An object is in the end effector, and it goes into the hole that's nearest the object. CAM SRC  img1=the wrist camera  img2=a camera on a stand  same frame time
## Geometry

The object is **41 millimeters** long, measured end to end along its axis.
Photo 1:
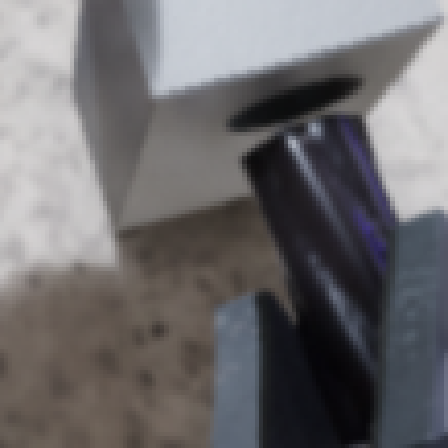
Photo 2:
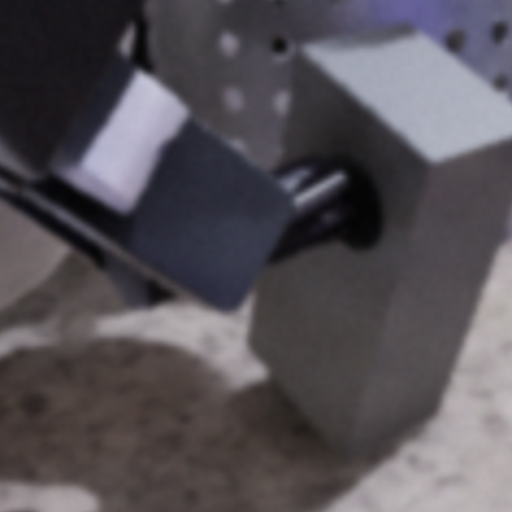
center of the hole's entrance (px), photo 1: [295, 104]
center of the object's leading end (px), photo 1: [300, 133]
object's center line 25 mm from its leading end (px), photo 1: [364, 316]
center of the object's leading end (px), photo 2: [327, 196]
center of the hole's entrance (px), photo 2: [348, 202]
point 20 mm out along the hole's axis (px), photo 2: [255, 234]
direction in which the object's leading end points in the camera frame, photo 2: [0.84, -0.32, 0.44]
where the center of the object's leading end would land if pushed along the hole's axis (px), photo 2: [347, 190]
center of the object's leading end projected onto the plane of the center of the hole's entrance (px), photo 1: [289, 102]
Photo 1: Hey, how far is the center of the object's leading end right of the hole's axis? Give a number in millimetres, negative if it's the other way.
-0.6
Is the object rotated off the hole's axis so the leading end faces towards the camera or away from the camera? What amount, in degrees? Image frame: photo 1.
0 degrees
